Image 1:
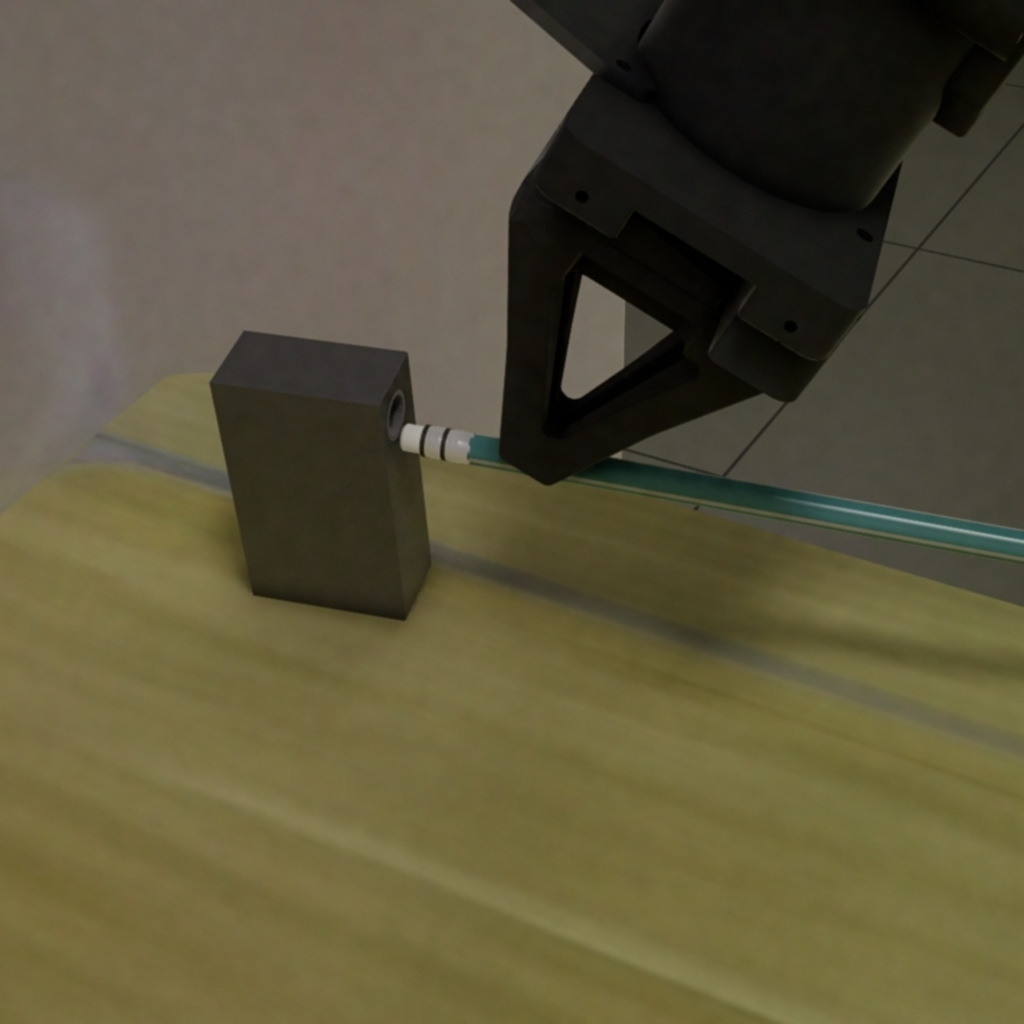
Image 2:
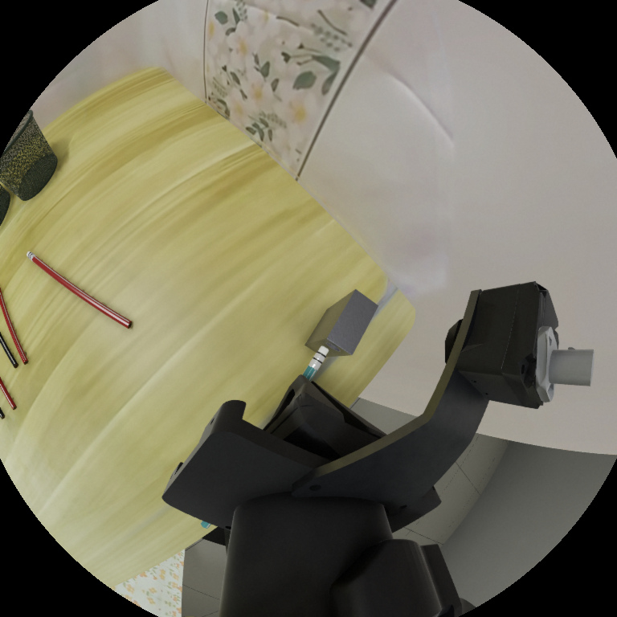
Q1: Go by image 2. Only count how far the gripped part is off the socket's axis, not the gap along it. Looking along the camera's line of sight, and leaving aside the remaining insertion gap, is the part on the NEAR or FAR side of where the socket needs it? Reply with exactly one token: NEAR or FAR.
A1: FAR

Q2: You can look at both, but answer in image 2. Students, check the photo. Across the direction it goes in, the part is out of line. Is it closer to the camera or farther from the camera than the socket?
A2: Farther

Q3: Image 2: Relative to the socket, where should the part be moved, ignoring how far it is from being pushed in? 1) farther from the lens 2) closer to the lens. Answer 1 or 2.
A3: 2

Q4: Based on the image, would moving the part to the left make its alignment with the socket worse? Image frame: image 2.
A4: Yes

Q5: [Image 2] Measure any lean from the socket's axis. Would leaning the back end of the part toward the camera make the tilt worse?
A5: No

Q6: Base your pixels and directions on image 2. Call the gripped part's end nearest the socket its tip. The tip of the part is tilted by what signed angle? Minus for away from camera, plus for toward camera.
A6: +3°

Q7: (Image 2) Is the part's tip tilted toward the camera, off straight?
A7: Yes.
